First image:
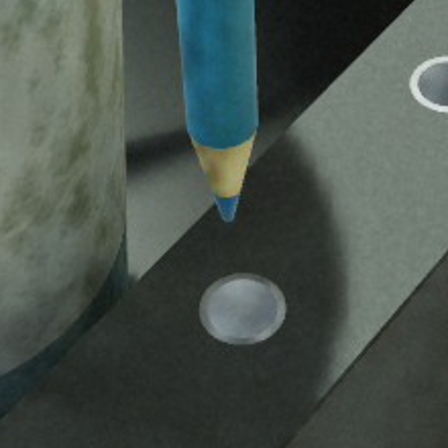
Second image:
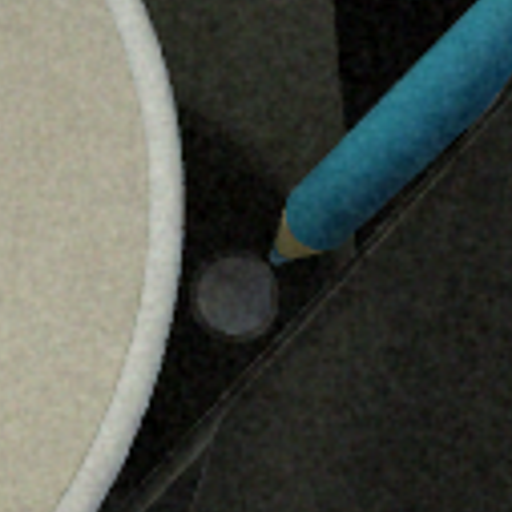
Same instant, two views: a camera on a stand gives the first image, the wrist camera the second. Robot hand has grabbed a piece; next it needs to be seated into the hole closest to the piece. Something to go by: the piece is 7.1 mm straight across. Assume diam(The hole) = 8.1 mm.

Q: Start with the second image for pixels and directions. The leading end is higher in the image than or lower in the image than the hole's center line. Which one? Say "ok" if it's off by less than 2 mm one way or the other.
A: ok
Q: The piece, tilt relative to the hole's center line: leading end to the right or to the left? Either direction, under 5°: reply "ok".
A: ok
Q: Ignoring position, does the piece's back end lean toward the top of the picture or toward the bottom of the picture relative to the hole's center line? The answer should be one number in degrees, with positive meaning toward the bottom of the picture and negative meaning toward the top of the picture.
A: -3
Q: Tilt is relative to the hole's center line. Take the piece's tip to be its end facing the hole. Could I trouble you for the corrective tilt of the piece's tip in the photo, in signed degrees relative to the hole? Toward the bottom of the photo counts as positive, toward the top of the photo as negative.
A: -3°
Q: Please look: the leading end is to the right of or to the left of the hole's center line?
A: Left
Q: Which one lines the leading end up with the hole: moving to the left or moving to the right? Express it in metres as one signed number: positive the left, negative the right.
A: -0.0007
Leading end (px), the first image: (227, 218)
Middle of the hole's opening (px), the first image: (242, 308)
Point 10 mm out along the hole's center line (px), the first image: (236, 255)
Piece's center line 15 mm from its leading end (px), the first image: (222, 120)
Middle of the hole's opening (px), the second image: (234, 295)
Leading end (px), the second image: (274, 258)
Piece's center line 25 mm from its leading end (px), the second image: (355, 179)
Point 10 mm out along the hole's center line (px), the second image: (263, 272)
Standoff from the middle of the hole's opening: 0.0160 m
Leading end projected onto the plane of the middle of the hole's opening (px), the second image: (228, 295)
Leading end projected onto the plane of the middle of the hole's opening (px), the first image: (237, 305)
